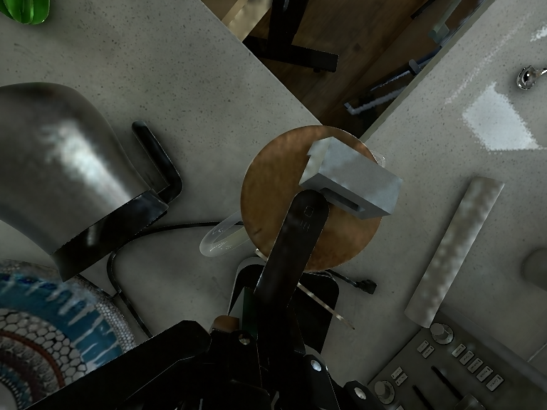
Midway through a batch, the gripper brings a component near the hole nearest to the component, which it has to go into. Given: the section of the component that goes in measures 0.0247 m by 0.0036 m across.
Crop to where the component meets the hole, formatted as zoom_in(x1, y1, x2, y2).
zoom_in(240, 140, 430, 330)
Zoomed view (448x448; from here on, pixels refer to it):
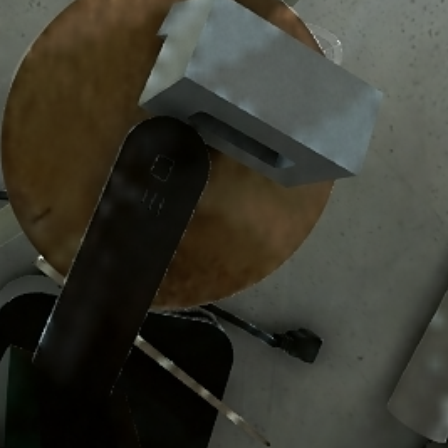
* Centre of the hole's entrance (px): (241, 141)
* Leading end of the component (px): (183, 122)
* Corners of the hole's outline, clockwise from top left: (185, 117), (202, 109), (299, 164), (277, 169)
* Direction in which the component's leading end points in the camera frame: [0.42, -0.88, 0.22]
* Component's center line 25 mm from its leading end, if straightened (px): (148, 208)
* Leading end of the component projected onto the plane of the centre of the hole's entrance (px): (184, 119)

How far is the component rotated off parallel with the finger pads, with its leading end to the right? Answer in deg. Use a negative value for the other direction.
2

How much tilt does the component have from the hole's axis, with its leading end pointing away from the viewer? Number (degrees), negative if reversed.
-3

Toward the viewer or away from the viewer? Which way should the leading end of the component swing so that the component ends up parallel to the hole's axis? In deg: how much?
3° away

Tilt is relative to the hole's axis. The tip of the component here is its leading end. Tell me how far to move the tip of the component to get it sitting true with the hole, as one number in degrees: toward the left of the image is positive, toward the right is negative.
2°

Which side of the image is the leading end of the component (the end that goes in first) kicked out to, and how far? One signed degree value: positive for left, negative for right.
-2°

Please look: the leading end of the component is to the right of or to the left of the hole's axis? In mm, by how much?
16 mm left

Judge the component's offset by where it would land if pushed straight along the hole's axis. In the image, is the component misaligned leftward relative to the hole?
Yes

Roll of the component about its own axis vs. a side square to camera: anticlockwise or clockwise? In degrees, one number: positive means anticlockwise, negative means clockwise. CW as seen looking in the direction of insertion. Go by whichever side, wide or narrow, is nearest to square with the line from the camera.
-20
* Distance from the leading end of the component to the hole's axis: 16 mm
